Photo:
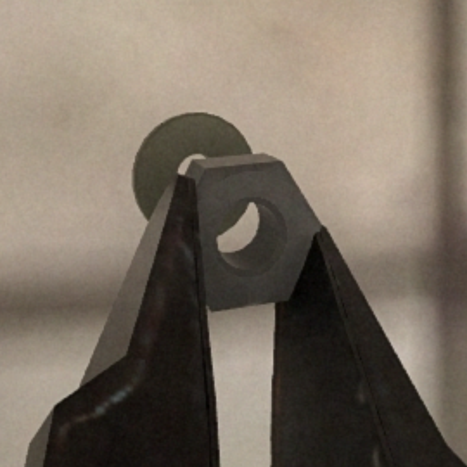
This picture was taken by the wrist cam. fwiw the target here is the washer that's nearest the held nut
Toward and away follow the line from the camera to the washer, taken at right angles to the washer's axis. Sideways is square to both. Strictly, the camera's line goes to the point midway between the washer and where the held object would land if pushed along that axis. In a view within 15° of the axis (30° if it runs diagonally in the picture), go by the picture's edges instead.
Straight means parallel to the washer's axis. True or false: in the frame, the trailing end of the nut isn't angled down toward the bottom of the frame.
False
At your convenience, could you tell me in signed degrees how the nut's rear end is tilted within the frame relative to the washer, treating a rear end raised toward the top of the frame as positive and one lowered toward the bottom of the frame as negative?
-6°
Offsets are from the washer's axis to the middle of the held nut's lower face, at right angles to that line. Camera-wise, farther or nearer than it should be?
Farther
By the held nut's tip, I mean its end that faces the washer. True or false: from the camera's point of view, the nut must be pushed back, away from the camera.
False
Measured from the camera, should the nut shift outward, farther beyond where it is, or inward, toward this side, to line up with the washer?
Inward
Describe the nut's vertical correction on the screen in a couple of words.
Move it up
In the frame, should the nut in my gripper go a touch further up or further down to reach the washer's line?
up
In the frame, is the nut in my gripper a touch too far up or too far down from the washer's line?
down
